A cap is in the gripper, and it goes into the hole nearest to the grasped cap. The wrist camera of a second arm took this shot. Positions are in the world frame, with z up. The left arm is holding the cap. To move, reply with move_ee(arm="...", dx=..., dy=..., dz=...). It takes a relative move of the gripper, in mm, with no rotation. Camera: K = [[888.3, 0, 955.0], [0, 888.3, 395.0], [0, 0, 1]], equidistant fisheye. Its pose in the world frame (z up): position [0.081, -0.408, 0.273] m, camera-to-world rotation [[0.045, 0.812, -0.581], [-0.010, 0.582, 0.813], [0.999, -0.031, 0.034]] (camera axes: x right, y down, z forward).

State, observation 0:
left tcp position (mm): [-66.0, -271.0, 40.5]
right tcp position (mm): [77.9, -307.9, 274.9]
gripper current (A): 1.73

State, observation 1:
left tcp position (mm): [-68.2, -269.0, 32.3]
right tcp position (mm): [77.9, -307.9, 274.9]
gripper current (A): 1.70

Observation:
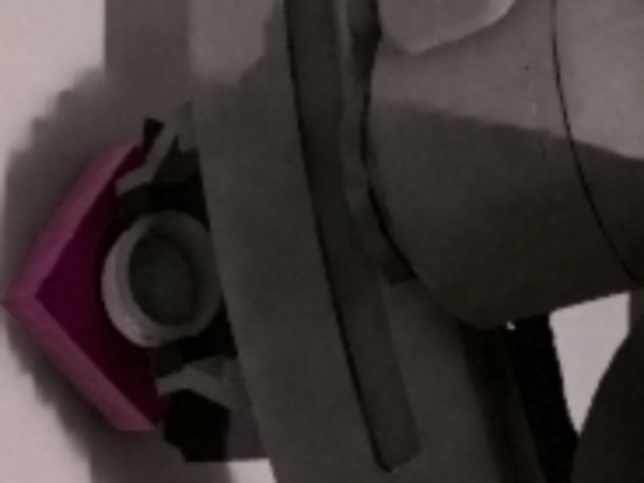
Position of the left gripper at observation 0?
[-66.0, -271.0, 40.5]
